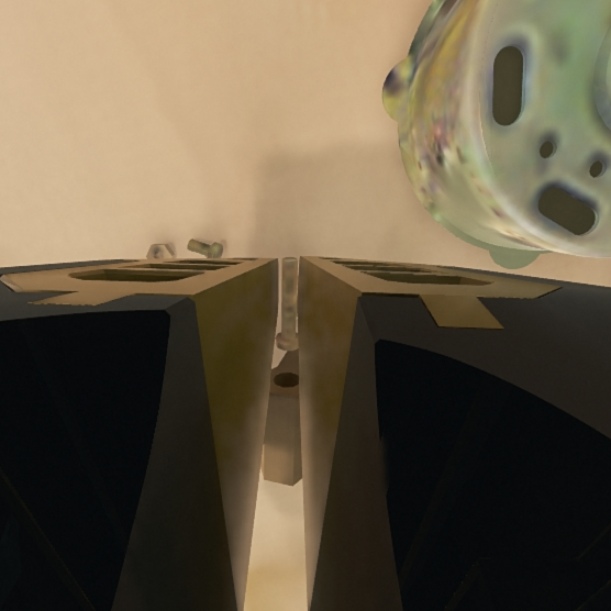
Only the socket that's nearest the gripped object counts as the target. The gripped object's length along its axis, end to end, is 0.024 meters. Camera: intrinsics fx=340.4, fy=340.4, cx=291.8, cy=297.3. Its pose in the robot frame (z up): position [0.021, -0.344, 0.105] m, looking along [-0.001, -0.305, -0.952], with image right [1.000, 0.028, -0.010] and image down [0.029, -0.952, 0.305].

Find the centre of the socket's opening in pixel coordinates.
[287, 379]

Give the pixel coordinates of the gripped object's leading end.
[288, 344]

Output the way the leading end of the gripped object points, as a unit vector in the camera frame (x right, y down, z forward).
[-0.02, 0.90, 0.43]

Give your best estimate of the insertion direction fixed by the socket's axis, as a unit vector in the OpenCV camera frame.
[-0.03, 0.95, 0.30]

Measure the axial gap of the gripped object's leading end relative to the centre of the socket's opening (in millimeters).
10.2

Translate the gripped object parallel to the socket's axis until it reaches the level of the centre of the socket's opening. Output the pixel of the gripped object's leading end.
[287, 378]

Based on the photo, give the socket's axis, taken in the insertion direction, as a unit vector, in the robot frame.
[0.00, -1.00, 0.00]

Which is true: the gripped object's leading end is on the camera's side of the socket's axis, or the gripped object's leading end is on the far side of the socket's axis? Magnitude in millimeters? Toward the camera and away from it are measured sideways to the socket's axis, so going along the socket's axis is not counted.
0.6 mm to the far side

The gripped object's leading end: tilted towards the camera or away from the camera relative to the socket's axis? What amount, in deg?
8° away

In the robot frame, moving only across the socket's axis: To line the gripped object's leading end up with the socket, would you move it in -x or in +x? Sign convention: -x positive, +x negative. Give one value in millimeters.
0.1
